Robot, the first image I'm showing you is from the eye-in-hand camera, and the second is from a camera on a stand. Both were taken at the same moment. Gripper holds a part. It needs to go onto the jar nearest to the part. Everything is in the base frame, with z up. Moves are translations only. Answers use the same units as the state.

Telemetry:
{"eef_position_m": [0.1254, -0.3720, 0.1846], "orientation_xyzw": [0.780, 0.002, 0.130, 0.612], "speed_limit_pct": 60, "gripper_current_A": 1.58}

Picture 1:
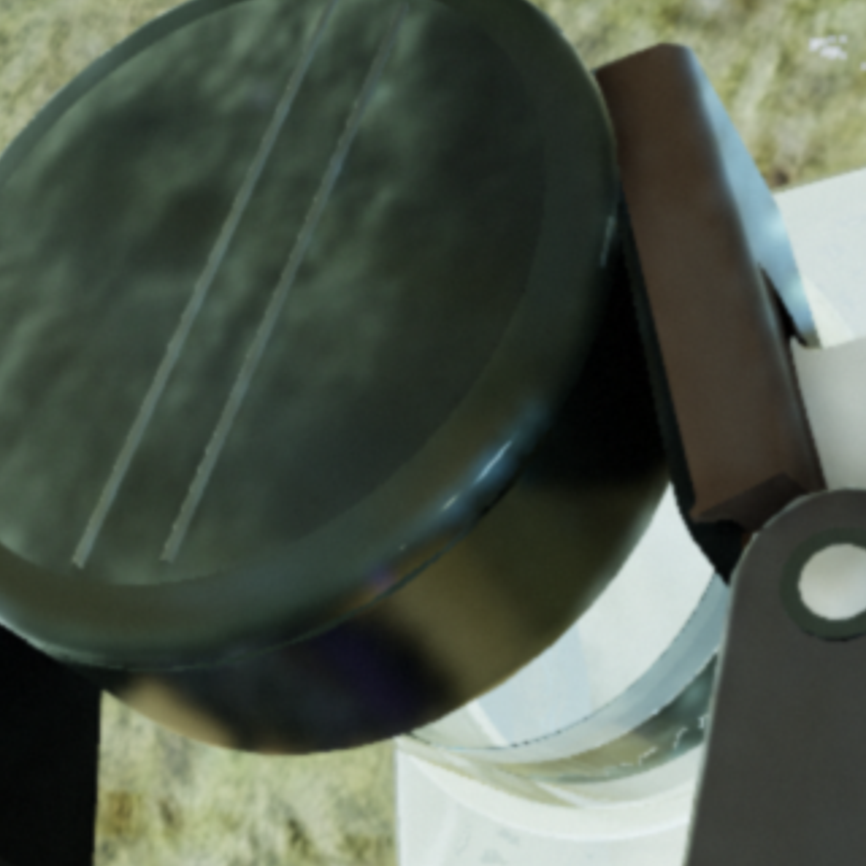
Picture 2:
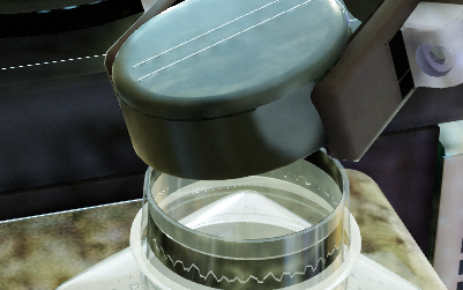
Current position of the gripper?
[0.1254, -0.3720, 0.1846]
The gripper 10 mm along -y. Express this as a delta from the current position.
[0.0000, -0.0100, 0.0000]
